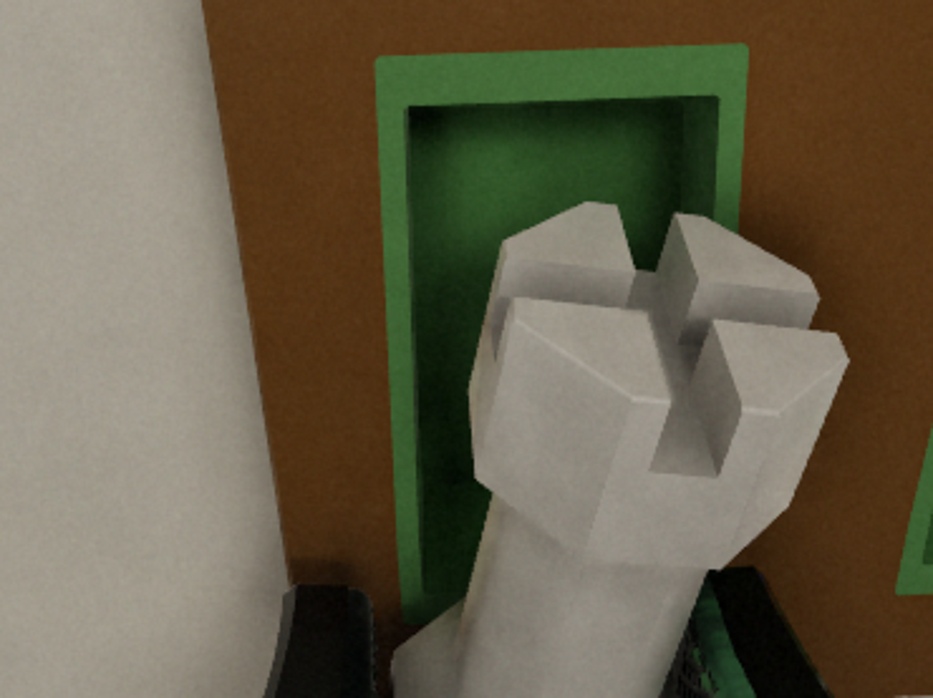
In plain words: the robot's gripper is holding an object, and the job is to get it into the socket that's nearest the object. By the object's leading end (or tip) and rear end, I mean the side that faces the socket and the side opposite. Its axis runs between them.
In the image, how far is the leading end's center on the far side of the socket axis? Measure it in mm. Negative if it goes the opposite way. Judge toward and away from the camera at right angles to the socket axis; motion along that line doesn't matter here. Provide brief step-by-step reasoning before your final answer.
Leading end at [570, 451], socket at [560, 373]
Gap along the axis ≈ 3.4 mm
Pushed straight in, it lands at [565, 421]
Its miss has a component of 47.8 px further from the camera
Scale that way ≈ 10.08 px/mm
Offset = 47.8 / 10.08 = 4.7 mm
So: +4.7

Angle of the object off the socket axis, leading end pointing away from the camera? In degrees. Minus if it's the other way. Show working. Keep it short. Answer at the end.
Leading end at [570, 451]
20 mm back along its center line: [607, 671]
If it were straight, that would be at [600, 670]
The difference has a component of 1.4 px further from the camera
At about 10.56 px/mm, that's 1.4 / 10.56 = 0.1 mm
Its rear end leans asin(0.1 / 20) = 0° that way
So: 0

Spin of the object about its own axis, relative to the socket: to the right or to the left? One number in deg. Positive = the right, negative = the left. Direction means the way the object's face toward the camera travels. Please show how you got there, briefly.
Across its leading end, its midline runs from [490, 444] to [647, 458]
Matched to the socket, that would run from [489, 456] to [649, 446]
So it's rolled about 12° to the right
So: +12

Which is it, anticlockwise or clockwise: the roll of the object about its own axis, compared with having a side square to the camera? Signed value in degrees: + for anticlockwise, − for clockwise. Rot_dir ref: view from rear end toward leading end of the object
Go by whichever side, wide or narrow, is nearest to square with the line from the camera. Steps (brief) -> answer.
Across its leading end, its midline runs from [490, 444] to [647, 458]
Square to the camera, that would run from [490, 465] to [649, 437]
So it's rolled about 20° clockwise
So: -20

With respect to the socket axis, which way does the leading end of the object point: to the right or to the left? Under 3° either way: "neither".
neither
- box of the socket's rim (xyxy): [387, 93, 735, 594]
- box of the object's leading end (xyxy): [441, 192, 703, 653]
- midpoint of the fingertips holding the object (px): [525, 673]
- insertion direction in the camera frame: [-0.07, -0.53, 0.85]
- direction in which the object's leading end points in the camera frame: [-0.09, -0.53, 0.84]
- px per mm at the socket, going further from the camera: 10.3
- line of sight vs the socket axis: 39°
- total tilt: 1°
